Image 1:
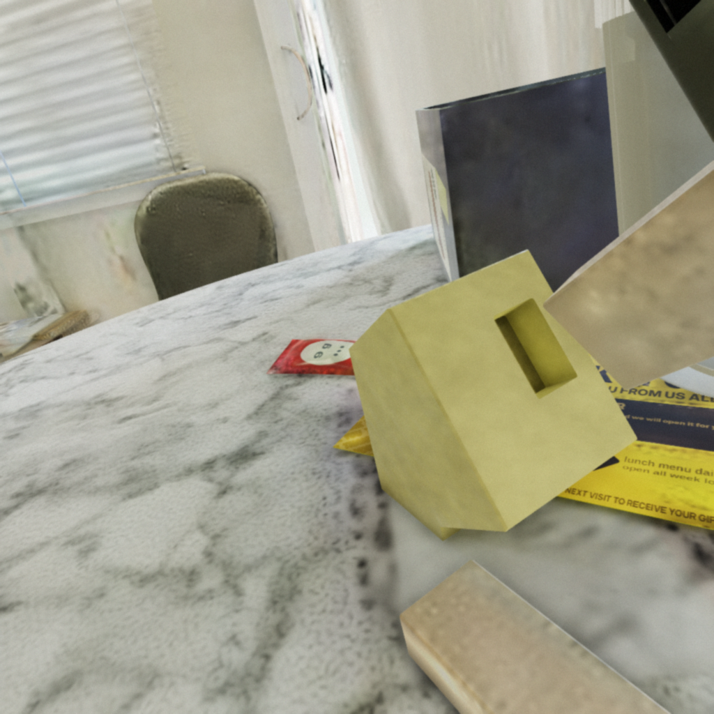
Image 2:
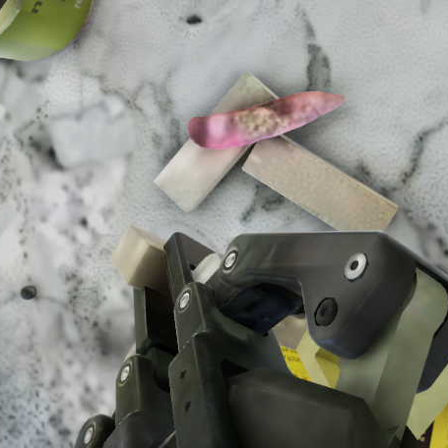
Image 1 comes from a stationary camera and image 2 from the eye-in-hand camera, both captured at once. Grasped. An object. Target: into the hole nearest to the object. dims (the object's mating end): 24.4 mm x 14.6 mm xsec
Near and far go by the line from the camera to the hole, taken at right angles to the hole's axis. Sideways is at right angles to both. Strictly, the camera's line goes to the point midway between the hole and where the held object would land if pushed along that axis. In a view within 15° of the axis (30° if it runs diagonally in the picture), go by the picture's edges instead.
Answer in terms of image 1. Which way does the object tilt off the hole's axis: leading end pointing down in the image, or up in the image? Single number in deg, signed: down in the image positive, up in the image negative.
4.8
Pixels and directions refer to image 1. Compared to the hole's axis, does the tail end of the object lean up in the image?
Yes
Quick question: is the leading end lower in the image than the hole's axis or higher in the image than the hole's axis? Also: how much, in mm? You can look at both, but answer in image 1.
Lower, 2.4 mm
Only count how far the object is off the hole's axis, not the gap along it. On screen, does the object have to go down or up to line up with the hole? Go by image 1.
Up
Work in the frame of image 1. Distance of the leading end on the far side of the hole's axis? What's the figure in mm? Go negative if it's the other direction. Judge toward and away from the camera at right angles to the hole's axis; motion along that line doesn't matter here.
-8.0
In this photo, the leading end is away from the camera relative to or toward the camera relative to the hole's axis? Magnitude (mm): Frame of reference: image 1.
Toward, 8.0 mm
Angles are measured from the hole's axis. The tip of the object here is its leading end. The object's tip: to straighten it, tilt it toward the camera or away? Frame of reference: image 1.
Toward, by 2.9°.
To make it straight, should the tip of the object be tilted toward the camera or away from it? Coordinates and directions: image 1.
The tip should be tilted 2.9° toward the camera.
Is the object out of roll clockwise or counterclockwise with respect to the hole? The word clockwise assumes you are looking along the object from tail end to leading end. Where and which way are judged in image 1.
Counterclockwise
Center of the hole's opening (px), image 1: (535, 346)
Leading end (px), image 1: (600, 328)
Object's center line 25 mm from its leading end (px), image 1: (696, 271)
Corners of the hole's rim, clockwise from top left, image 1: (492, 316), (532, 297), (578, 376), (538, 399)
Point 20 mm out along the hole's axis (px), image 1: (587, 322)
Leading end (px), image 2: (288, 321)
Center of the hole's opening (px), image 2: (334, 361)
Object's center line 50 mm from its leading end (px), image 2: (188, 278)
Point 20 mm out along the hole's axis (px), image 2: (298, 347)
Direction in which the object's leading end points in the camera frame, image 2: [0.75, 0.44, 0.50]
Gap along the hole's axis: 30.2 mm
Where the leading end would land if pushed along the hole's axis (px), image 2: (343, 344)
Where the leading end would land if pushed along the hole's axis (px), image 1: (517, 365)
